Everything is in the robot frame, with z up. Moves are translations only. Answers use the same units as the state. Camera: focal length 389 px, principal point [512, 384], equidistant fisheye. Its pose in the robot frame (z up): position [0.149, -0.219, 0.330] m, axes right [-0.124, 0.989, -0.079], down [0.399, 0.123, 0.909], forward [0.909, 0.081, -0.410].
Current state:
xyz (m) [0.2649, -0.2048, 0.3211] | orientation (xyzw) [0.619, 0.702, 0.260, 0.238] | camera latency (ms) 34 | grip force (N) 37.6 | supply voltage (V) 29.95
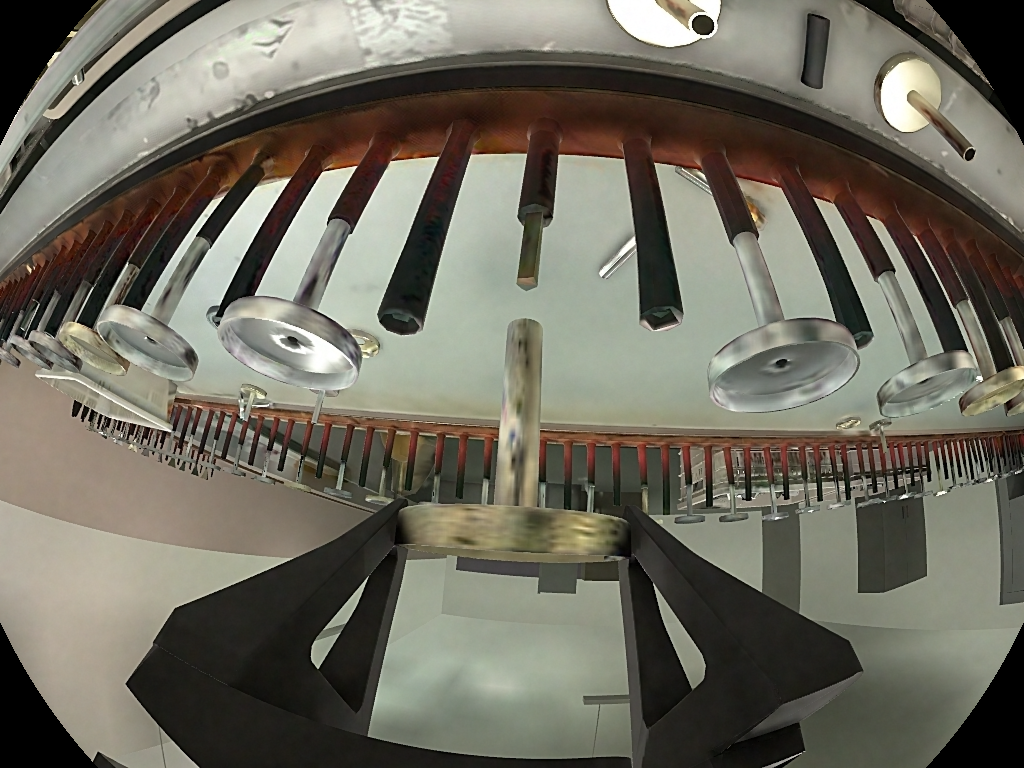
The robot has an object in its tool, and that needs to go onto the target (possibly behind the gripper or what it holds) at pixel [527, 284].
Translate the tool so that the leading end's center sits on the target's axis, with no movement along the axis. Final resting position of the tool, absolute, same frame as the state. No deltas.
[0.2668, -0.2051, 0.3211]
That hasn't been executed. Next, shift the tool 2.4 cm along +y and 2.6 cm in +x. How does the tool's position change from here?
[0.0260, 0.0240, 0.0000]
